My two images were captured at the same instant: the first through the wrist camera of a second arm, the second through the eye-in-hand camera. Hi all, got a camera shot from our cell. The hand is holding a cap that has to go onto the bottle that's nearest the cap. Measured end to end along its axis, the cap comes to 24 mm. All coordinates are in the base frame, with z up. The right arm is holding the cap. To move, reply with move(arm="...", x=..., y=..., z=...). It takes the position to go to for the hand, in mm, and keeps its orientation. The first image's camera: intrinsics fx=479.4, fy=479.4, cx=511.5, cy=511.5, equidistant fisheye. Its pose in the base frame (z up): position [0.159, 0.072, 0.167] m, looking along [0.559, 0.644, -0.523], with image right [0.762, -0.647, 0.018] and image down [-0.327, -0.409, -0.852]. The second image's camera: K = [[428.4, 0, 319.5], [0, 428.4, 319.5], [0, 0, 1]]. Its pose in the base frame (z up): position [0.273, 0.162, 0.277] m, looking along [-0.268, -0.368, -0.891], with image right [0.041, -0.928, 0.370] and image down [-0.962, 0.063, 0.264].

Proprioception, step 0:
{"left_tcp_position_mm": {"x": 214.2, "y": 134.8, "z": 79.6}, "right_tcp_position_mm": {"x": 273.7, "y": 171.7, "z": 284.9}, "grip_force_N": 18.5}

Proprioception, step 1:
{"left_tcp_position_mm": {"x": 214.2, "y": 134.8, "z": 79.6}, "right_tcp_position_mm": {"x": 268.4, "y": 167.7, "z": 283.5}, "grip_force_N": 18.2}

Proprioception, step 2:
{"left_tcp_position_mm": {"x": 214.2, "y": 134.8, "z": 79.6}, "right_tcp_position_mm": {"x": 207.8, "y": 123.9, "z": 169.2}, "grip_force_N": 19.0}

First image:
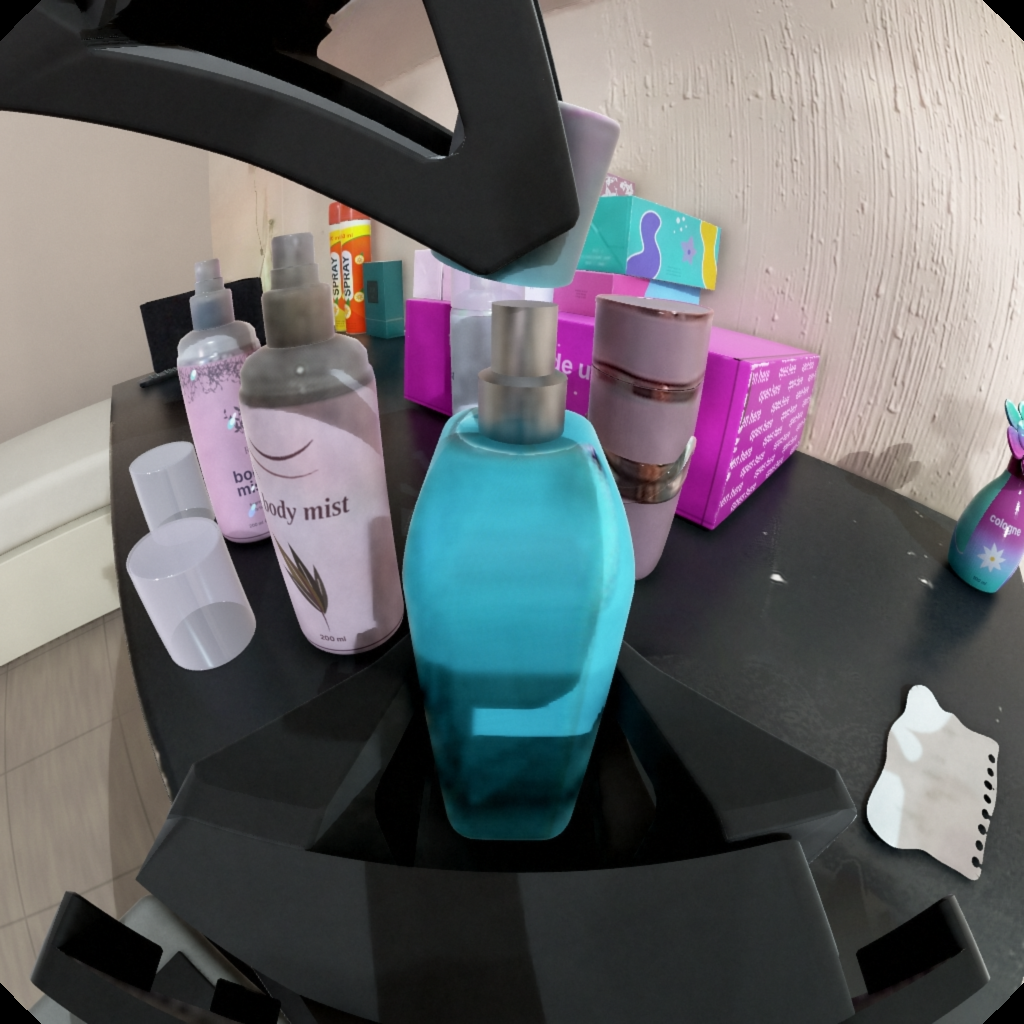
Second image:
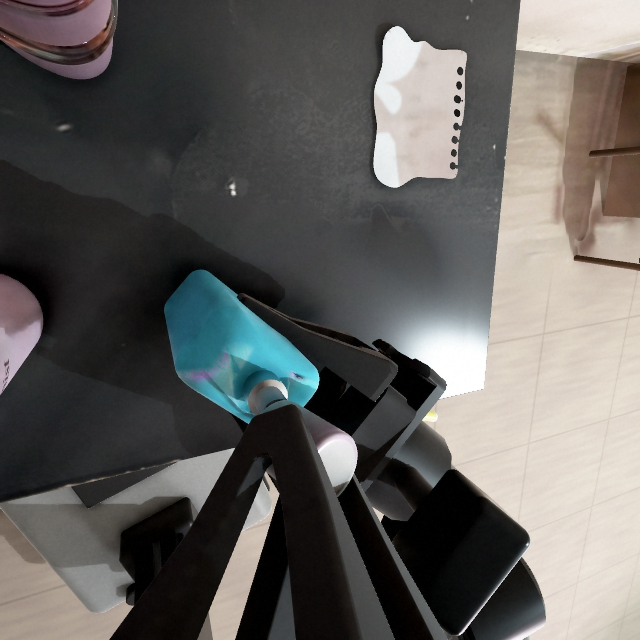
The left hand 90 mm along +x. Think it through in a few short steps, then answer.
Now at {"x": 214.2, "y": 134.8, "z": 79.6}
Move by {"x": 90.0, "y": 0.0, "z": 0.0}
x: 214.2 + 90.0 = 304.2
y: 134.8 + 0.0 = 134.8
z: 79.6 + 0.0 = 79.6
Answer: move(arm="left", x=304.2, y=134.8, z=79.6)
